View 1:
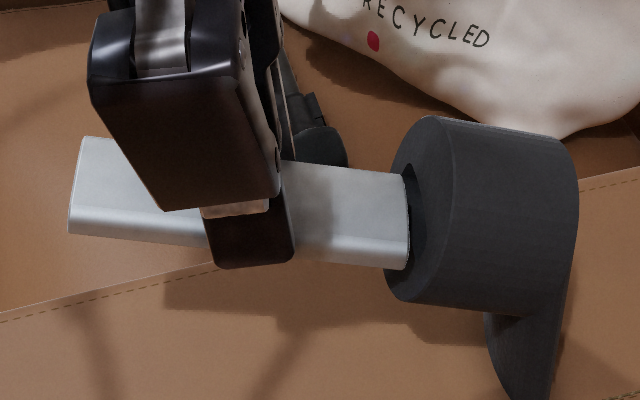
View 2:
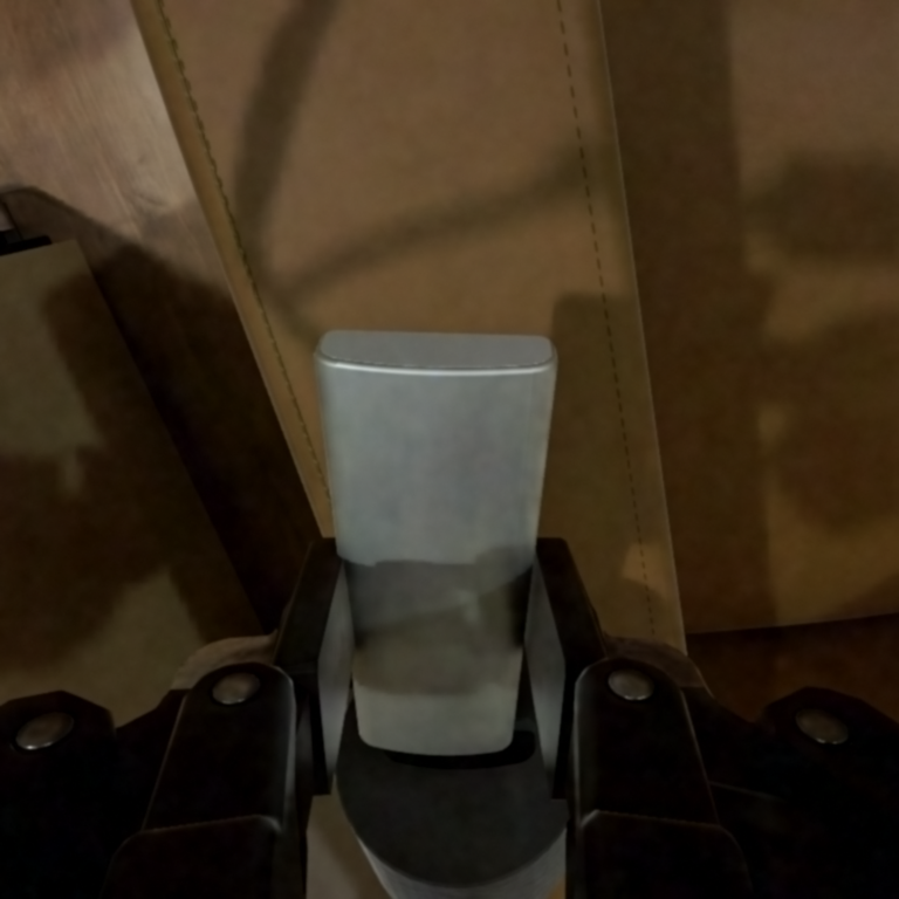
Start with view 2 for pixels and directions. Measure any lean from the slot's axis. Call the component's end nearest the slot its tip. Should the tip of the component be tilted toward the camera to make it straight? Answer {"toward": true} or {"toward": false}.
{"toward": false}
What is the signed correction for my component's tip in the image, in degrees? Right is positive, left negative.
6°
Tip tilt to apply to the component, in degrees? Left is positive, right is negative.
-6°
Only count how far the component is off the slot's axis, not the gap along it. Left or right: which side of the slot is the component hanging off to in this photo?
left
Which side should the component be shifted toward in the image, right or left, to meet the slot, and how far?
Right, 4 mm
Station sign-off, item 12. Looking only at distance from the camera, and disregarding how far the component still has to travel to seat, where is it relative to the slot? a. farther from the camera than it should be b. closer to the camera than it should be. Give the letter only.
a
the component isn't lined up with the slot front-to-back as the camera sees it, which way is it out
back, away from the camera
